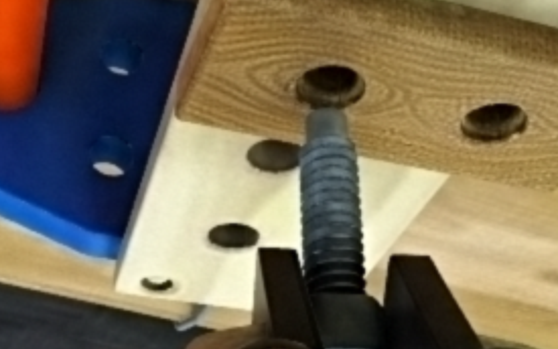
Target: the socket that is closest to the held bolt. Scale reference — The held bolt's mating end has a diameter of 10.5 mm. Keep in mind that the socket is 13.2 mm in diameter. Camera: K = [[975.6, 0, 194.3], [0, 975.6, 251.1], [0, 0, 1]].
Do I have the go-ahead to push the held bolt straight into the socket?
No. Shift the held bolt 2.3 mm toward the camera. Then guide it straight in.
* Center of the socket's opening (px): (329, 88)
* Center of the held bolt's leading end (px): (326, 118)
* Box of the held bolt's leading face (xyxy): [304, 105, 347, 131]
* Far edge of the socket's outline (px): (330, 109)
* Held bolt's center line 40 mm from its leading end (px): (335, 303)
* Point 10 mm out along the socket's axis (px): (330, 130)
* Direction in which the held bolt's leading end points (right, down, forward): [0.02, -0.88, 0.48]
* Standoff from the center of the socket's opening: 5.5 mm
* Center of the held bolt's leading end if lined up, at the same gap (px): (330, 111)
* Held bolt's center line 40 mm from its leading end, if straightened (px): (331, 302)
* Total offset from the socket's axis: 2.5 mm
